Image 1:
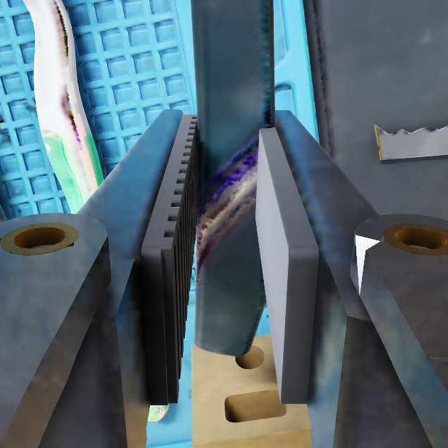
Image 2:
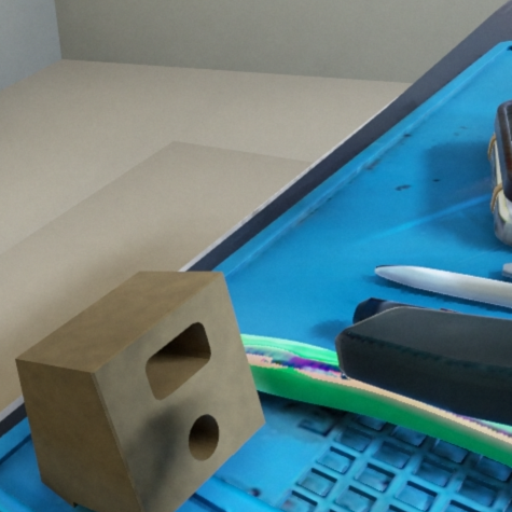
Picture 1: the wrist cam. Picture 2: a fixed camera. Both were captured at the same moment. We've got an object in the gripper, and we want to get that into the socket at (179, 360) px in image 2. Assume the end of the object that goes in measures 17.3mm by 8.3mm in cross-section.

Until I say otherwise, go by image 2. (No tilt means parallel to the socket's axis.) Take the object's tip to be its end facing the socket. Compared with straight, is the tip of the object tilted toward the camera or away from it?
The tip is tilted 6.3° away from the camera.
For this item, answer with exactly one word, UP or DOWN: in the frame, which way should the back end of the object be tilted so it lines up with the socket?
UP
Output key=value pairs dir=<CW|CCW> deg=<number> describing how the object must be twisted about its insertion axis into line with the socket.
dir=CCW deg=5.4
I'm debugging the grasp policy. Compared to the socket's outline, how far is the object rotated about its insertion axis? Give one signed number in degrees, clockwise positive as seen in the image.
5.4°
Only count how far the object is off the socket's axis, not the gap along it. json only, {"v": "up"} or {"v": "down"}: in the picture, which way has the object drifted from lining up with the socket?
{"v": "up"}
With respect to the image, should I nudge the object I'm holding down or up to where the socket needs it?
down
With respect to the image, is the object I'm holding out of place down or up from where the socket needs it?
up
